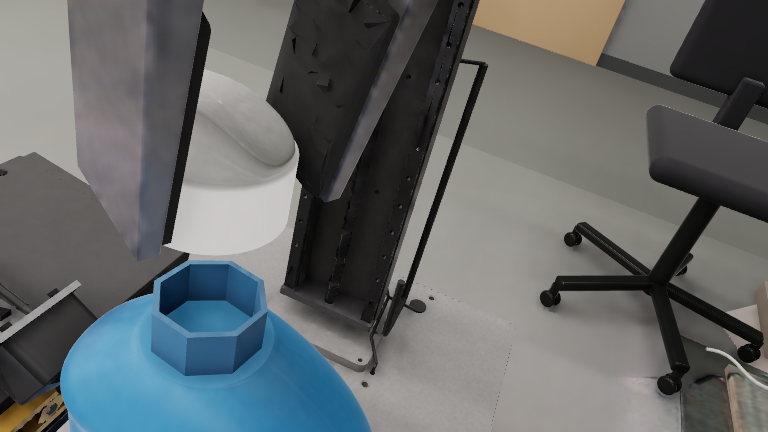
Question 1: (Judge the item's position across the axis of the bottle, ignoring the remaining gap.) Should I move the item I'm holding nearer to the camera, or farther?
I should move it nearer.

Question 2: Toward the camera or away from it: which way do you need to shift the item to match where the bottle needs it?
Toward

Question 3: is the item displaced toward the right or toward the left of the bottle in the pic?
toward the left

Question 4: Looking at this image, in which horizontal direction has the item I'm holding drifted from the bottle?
To the left.
